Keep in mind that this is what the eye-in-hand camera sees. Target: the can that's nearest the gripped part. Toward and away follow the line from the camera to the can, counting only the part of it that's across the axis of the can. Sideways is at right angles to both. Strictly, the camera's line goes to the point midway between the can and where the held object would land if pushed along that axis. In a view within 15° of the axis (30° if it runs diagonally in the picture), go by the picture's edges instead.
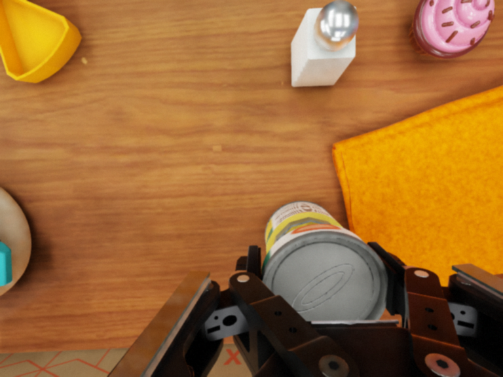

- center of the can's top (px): (311, 258)
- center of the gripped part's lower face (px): (318, 278)
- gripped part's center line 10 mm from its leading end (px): (322, 289)
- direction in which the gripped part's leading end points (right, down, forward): [0.03, -0.22, 0.97]
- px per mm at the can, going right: 1.4
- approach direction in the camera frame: [0.03, -0.14, 0.99]
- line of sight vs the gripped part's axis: 32.8°
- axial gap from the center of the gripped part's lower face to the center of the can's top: 45 mm
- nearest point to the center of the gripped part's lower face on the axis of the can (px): (325, 290)
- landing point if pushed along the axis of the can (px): (305, 248)

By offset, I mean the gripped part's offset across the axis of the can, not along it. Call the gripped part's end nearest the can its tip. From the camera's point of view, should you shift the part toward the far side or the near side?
The far side

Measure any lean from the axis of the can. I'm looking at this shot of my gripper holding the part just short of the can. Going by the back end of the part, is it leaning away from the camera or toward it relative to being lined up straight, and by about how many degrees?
Away from the camera, 4.4°

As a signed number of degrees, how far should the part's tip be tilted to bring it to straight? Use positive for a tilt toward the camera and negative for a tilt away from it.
-4.4°
